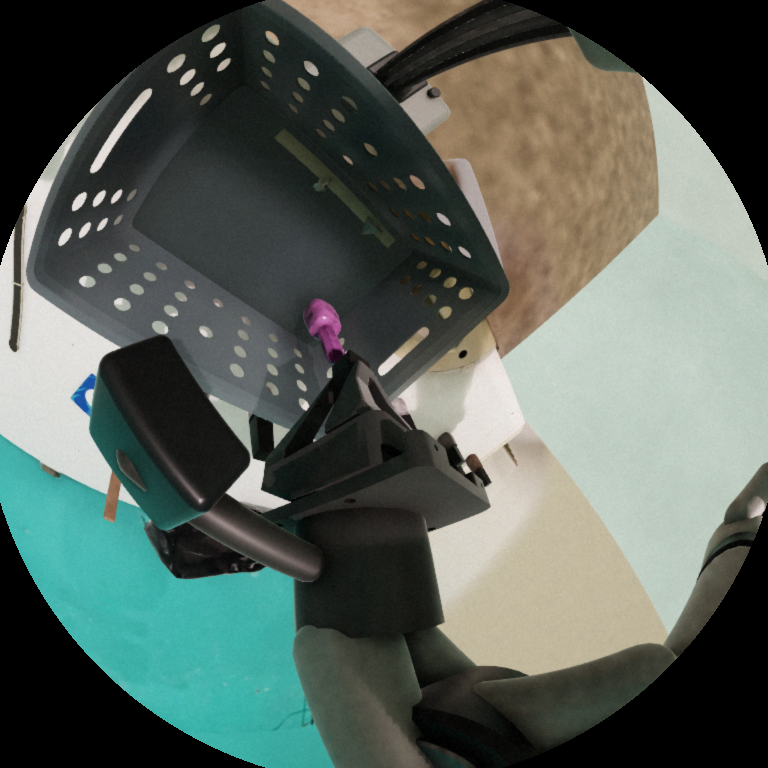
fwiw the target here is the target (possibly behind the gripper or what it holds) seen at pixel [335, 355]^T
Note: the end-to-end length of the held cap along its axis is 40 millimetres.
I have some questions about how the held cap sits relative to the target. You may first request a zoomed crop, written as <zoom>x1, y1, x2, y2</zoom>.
<zoom>300, 310, 400, 410</zoom>
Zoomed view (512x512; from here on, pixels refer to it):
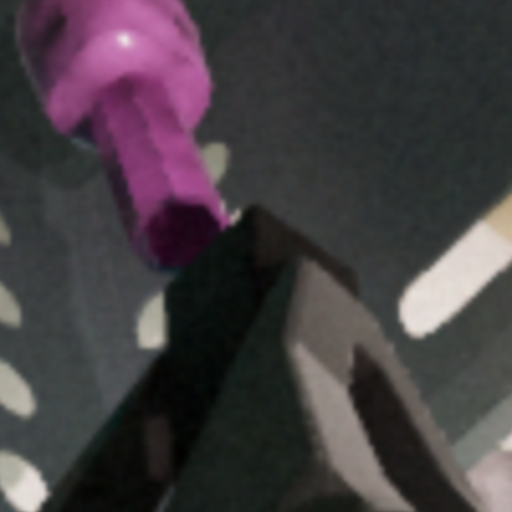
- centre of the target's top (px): (181, 234)
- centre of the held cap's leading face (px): (261, 285)
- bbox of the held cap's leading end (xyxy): [159, 200, 363, 362]
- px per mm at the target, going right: 6.8
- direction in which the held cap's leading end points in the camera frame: [-0.11, -0.66, 0.75]
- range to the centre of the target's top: 20.9 cm
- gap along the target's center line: 20 mm
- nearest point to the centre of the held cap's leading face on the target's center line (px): (213, 317)
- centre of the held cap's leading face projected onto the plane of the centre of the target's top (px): (225, 204)
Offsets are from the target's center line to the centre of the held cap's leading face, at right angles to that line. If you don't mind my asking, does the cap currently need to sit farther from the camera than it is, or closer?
farther
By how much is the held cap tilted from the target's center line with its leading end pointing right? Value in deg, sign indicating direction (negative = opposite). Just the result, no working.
13.2
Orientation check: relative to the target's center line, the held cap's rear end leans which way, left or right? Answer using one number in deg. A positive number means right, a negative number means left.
-13.2
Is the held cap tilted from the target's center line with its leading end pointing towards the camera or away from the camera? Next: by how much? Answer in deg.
4.3° away
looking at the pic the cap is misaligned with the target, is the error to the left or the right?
to the right
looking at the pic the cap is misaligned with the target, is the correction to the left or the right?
to the left
